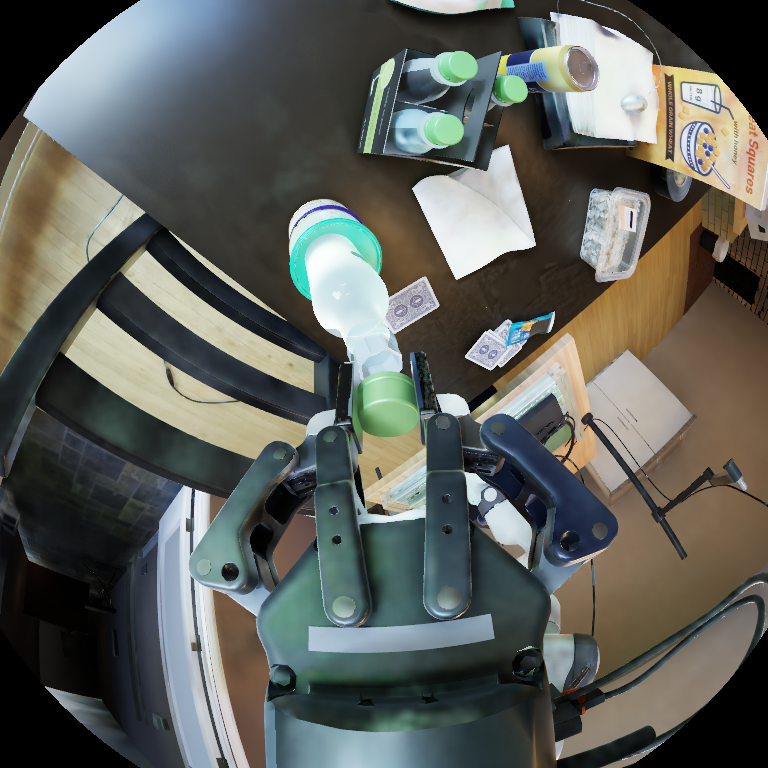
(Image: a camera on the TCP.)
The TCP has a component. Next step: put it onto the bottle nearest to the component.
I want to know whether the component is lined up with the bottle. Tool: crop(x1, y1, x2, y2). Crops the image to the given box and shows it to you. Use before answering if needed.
crop(330, 320, 450, 440)
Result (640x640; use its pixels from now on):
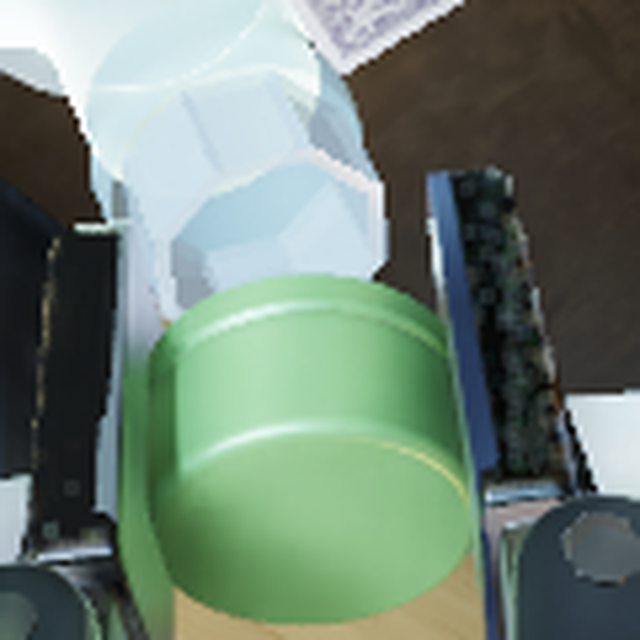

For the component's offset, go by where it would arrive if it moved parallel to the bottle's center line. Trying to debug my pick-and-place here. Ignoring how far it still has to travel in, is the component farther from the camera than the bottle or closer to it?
Farther

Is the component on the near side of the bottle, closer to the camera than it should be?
No

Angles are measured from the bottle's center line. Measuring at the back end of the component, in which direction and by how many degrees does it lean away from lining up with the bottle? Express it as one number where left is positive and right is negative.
+15°

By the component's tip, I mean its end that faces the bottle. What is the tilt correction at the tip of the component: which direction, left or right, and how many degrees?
Left, 15°

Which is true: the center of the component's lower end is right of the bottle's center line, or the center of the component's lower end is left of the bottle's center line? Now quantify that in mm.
left, 2 mm

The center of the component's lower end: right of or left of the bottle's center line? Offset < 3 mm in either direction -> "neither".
neither
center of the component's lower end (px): x=303, y=386
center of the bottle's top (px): x=272, y=251
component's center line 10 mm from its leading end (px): x=309, y=478
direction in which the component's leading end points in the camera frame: [-0.04, -0.73, 0.68]
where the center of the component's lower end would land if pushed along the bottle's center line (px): x=266, y=303
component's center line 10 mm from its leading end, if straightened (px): x=339, y=469
